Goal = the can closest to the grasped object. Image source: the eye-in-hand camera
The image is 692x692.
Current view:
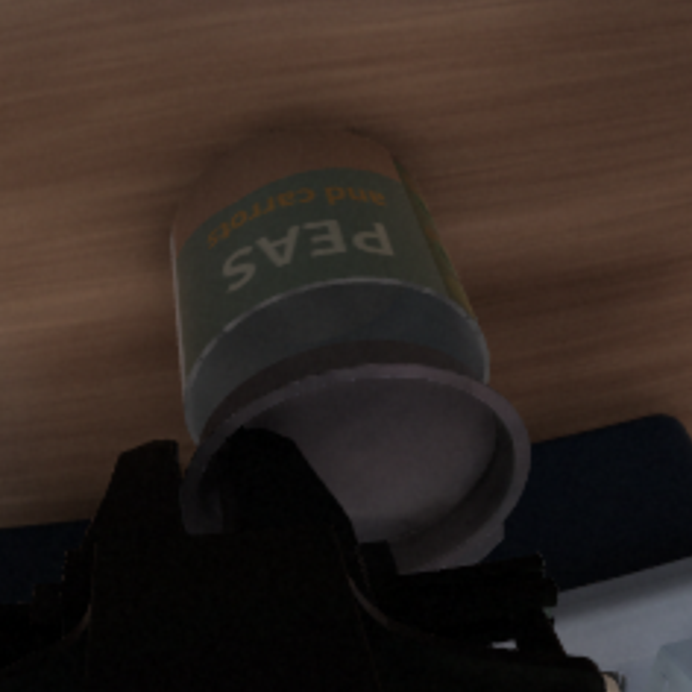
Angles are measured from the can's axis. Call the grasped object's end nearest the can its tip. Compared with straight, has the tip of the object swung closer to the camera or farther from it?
farther
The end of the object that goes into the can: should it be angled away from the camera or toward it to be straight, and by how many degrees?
Toward the camera, 2°
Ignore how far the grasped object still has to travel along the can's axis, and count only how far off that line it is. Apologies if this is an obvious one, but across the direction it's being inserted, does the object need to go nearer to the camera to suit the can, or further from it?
nearer
